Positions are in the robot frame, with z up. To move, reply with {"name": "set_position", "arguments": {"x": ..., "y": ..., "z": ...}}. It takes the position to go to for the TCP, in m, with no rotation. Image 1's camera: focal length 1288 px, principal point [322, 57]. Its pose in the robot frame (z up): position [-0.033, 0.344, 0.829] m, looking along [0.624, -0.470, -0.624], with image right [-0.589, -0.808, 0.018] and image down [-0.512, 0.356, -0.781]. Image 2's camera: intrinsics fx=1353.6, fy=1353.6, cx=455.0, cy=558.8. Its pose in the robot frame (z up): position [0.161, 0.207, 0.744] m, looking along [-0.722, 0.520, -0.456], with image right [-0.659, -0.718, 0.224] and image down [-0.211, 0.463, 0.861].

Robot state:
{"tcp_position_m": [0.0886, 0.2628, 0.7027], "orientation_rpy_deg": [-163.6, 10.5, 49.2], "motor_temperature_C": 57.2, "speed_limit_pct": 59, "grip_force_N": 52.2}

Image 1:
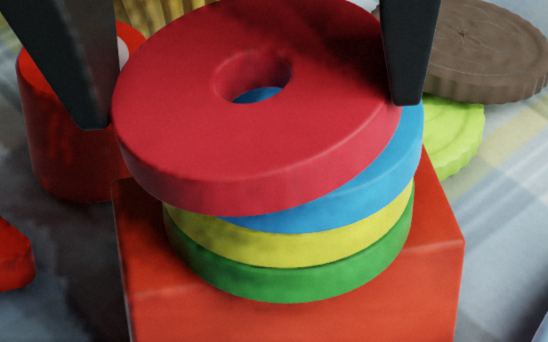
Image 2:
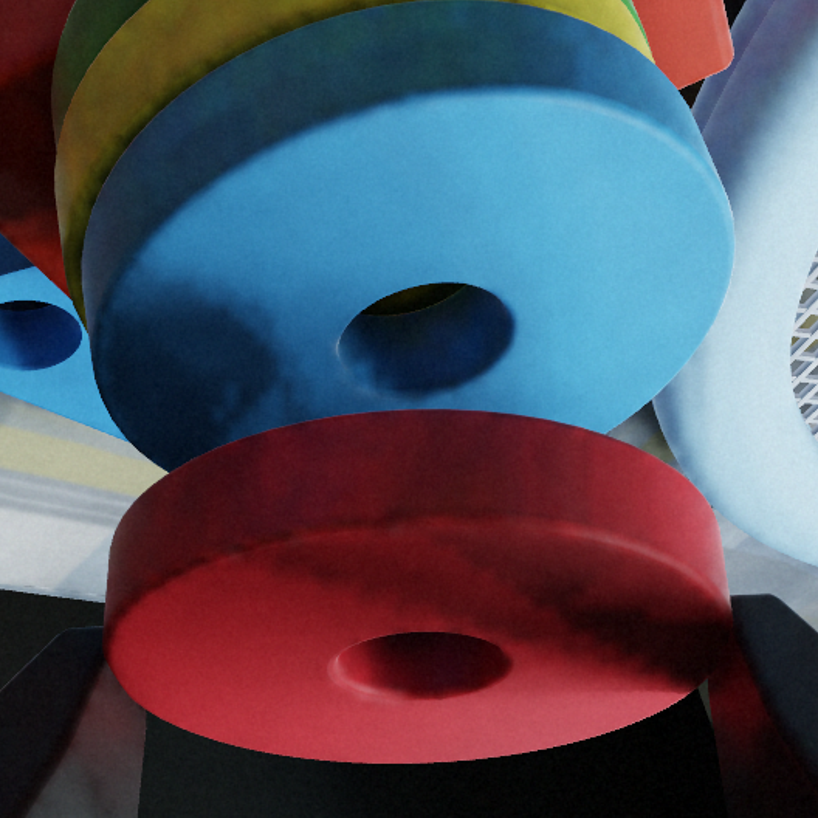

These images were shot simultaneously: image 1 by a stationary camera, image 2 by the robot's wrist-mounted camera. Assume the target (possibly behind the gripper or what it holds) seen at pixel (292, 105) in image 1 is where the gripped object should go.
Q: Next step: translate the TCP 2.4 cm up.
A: {"name": "set_position", "arguments": {"x": 0.0886, "y": 0.2628, "z": 0.7267}}
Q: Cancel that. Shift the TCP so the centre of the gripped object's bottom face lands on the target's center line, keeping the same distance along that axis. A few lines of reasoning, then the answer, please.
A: Now at [0.0886, 0.2628, 0.7027]
Move by [0.0080, -0.0114, 0.0000]
x: 0.0886 + 0.0080 = 0.0966
y: 0.2628 - 0.0114 = 0.2514
z: 0.7027 + 0.0000 = 0.7027
So: {"name": "set_position", "arguments": {"x": 0.0966, "y": 0.2514, "z": 0.7027}}
